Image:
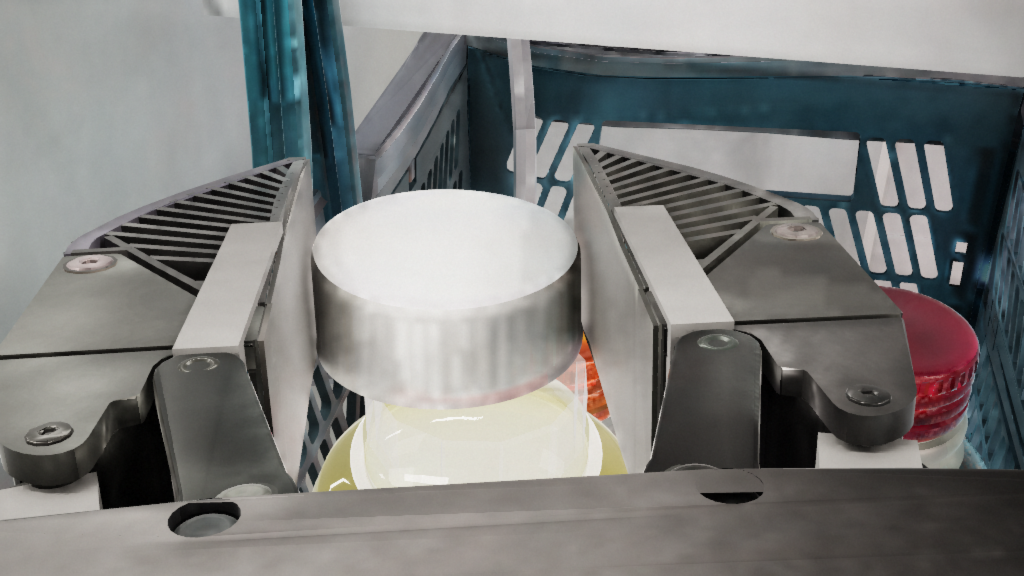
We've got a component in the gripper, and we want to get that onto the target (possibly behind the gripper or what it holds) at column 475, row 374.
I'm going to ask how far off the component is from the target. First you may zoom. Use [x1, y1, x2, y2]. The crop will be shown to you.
[160, 46, 690, 576]
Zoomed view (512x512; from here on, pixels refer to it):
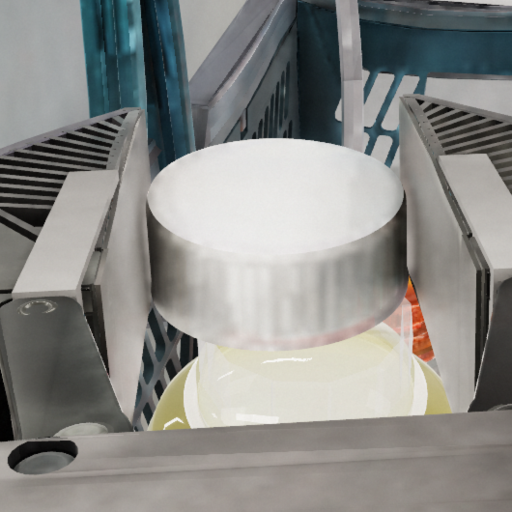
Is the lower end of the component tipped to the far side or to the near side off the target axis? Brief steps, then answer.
If it were straight, the component would be seen about 54° from end-on
It's seen about 60° from end-on
Its tail end leans 60 - 54 = 6° to the far side, so its lower end points to the near side
=> Near side
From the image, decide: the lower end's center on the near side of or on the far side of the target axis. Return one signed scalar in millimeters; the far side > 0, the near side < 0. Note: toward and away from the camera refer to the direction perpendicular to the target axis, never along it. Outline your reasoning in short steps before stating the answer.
Lower end at [279, 280], target at [305, 317]
Gap along the axis ≈ 5.9 mm
Pushed straight on, it lands at [280, 311]
Its miss has a component of 6.6 px to the far side
Scale that way ≈ 3.88 px/mm
Offset = 6.6 / 3.88 = 1.7 mm
=> 1.7
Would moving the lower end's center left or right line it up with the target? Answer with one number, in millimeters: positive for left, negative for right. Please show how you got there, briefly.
Lower end at [279, 280], target at [305, 317]
Gap along the axis ≈ 5.9 mm
Pushed straight on, it lands at [280, 311]
Its miss has a component of 24.5 px left
Scale that way ≈ 6.38 px/mm
Offset = 24.5 / 6.38 = 3.8 mm
=> -3.8
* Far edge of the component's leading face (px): [280, 222]
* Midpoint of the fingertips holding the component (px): [276, 177]
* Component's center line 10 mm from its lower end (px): [278, 223]
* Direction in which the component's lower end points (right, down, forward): [0.00, 0.89, 0.46]
